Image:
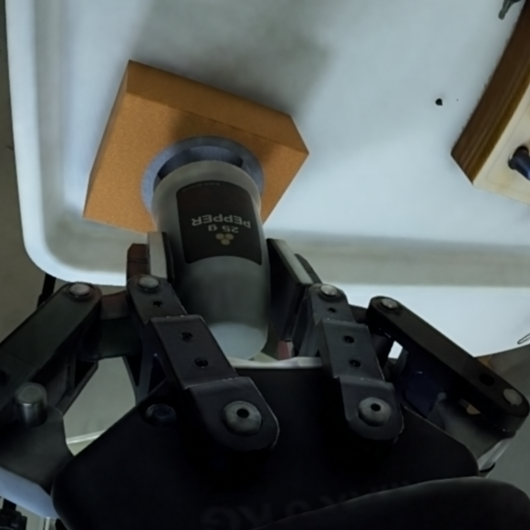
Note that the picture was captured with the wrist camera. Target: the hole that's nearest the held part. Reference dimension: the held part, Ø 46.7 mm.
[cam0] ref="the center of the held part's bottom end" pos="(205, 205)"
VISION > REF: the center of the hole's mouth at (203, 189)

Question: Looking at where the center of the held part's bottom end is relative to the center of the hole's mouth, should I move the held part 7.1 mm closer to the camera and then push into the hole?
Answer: No. That move goes the wrong way. Move the held part 7.1 mm farther from the camera. Then push it straight in.
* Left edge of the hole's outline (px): (153, 196)
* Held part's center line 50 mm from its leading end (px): (217, 298)
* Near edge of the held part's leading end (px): (198, 160)
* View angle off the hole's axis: 38°
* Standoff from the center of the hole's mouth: 19.9 mm
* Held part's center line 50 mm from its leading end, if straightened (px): (218, 298)
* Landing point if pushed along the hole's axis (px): (201, 177)
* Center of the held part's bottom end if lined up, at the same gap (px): (207, 217)
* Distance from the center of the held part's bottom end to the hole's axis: 7.1 mm
